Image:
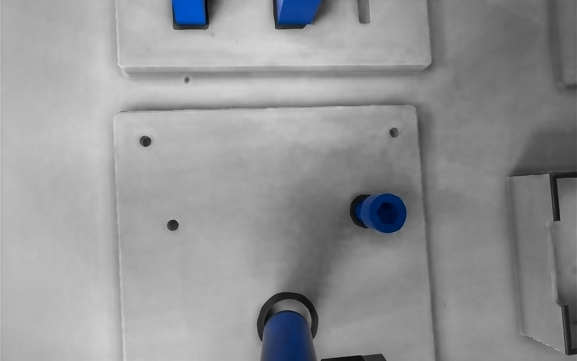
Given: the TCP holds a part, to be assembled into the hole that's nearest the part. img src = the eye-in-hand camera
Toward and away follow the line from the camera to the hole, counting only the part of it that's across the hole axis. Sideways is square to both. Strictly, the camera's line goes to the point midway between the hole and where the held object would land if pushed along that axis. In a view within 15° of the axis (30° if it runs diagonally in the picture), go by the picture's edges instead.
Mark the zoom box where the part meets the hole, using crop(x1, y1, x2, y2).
crop(220, 261, 320, 361)
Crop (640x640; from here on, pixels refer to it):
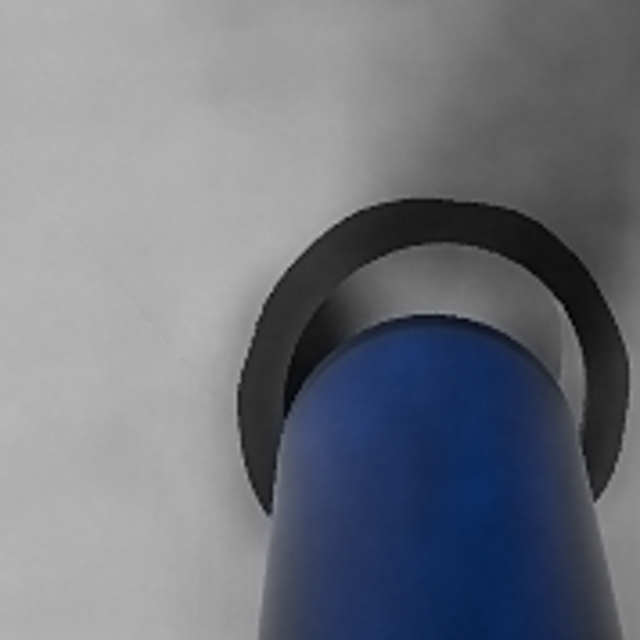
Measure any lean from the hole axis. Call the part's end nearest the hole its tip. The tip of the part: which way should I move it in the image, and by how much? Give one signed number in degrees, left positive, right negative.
7°
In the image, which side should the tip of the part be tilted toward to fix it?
Left
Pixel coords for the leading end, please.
[429, 465]
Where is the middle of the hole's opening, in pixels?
[437, 400]
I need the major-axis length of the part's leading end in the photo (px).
310
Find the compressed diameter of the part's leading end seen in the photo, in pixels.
301
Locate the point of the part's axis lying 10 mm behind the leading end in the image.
[434, 552]
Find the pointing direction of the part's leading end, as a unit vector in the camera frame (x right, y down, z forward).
[-0.03, 0.03, 1.00]
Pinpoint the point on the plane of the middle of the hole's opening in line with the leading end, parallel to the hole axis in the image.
[410, 411]
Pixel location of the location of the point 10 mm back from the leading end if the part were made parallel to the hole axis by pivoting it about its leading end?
[459, 548]
